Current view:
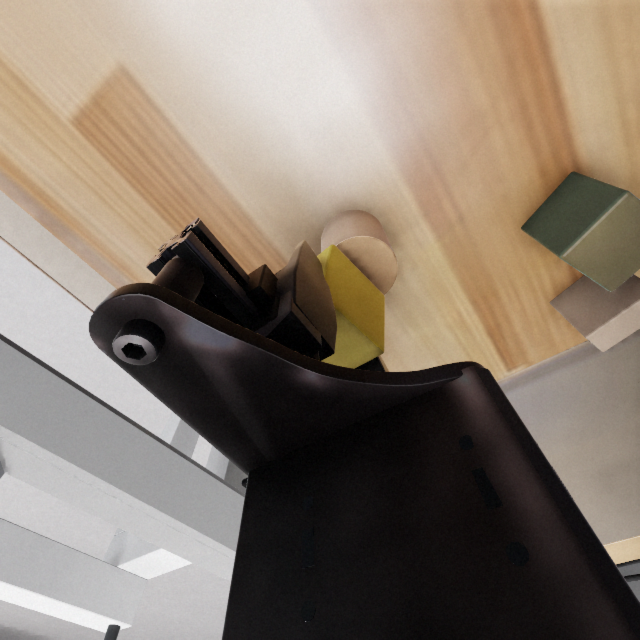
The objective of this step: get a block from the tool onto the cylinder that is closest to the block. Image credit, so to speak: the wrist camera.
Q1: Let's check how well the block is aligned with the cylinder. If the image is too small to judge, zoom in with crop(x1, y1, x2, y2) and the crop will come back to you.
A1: crop(220, 160, 460, 400)
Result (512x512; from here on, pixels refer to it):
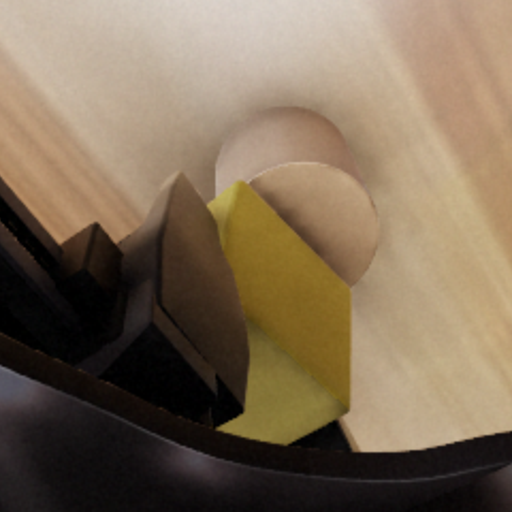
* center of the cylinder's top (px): x=298, y=240
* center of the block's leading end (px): x=233, y=281
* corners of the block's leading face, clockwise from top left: x=117, y=274, x=241, y=174, x=354, y=289, x=227, y=369
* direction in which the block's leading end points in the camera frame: [0.14, -0.64, 0.75]
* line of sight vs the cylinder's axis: 28°
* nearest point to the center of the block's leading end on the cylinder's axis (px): x=302, y=256
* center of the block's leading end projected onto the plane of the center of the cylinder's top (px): x=232, y=265

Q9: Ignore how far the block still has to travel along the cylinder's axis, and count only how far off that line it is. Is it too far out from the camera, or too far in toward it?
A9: Too far out from the camera, 2.8 mm.

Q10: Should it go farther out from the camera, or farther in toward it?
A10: Farther in toward the camera, 2.8 mm.

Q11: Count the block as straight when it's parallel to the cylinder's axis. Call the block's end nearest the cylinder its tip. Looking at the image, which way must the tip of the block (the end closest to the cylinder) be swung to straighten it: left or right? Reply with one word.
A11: left

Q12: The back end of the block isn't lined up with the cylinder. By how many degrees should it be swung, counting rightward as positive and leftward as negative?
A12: +10°

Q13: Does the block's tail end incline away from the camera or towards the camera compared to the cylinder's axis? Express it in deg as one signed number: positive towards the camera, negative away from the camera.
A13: -4
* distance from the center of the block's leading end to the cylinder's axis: 12.2 mm
